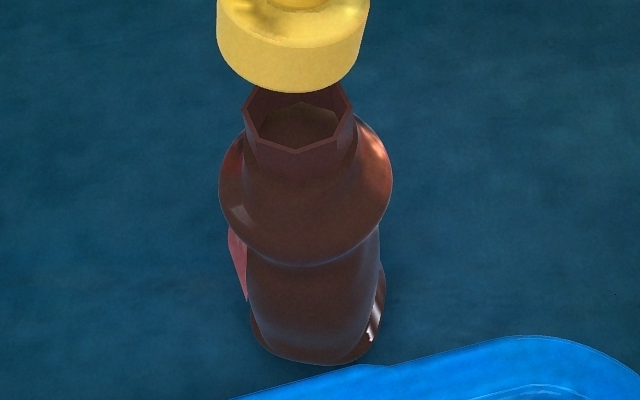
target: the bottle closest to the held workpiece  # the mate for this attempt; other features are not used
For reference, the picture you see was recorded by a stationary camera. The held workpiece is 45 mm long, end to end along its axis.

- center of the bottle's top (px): x=297, y=107
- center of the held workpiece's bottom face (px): x=288, y=41
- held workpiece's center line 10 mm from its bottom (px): x=291, y=11
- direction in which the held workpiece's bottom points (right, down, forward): [-0.13, 0.53, 0.84]
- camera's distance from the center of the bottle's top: 20.1 cm
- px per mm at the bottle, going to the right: 3.7
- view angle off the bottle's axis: 38 deg
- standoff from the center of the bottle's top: 19.4 mm
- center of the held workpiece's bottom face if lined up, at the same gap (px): x=291, y=58
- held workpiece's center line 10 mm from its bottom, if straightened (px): x=284, y=12
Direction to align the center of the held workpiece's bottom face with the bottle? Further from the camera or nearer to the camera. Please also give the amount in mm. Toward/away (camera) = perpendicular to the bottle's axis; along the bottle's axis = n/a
nearer, 5.7 mm
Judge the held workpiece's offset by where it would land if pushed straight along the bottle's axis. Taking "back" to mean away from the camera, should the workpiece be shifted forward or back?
forward
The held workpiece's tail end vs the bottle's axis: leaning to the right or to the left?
right
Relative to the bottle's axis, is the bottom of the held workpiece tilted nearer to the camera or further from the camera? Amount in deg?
nearer, 1 deg
